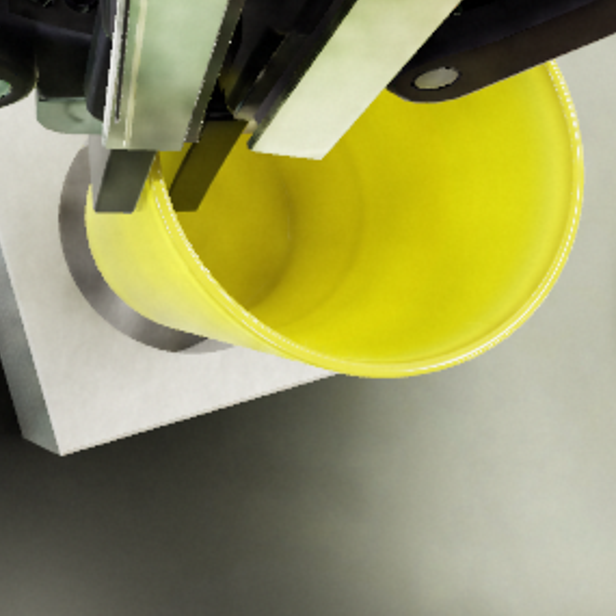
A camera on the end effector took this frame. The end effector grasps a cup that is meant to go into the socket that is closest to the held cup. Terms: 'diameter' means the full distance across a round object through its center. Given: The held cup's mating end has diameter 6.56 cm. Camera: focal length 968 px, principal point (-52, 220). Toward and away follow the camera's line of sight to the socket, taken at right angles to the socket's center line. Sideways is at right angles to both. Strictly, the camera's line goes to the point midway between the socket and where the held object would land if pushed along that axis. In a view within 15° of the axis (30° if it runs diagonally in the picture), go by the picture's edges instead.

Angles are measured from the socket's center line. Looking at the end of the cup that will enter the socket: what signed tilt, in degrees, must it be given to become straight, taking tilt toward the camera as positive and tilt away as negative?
-3°

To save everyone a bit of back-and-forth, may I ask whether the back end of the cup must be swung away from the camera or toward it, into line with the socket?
Toward

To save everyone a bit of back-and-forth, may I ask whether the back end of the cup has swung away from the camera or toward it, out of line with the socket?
Away
